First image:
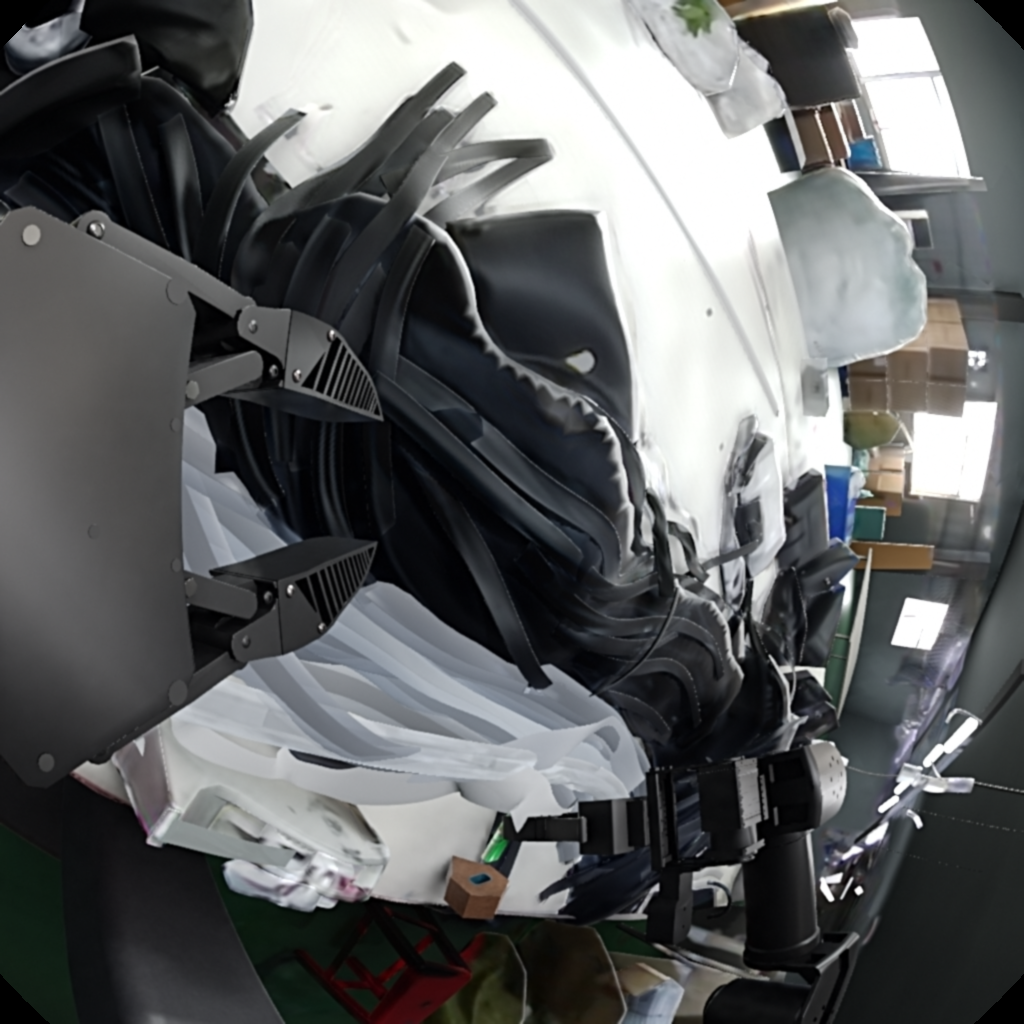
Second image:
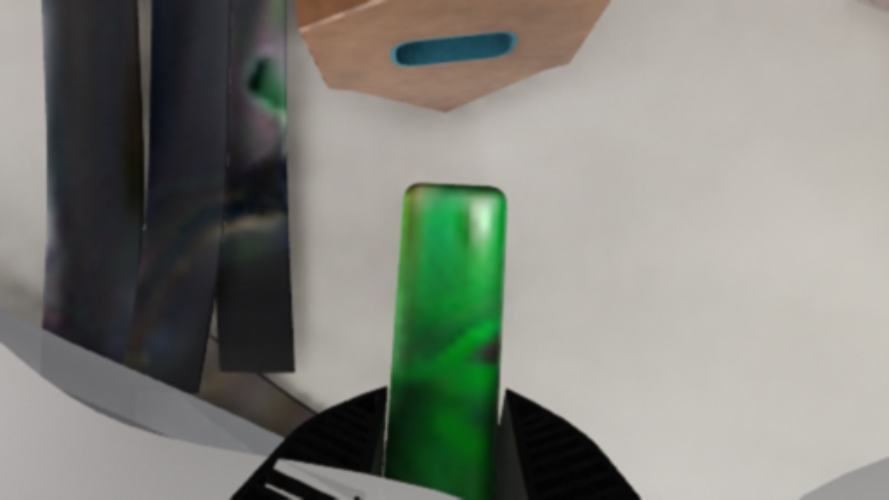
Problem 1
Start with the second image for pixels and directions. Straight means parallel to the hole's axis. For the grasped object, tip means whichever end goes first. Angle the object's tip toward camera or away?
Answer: toward

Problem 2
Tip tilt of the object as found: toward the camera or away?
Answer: As found, the tip is tilted 6° away from the camera.

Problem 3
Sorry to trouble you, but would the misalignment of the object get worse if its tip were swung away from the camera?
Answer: Yes

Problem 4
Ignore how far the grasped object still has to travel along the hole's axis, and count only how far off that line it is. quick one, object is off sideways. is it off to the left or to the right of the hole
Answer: to the left

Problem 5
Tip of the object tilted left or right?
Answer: Right

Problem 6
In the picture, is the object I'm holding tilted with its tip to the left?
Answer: No
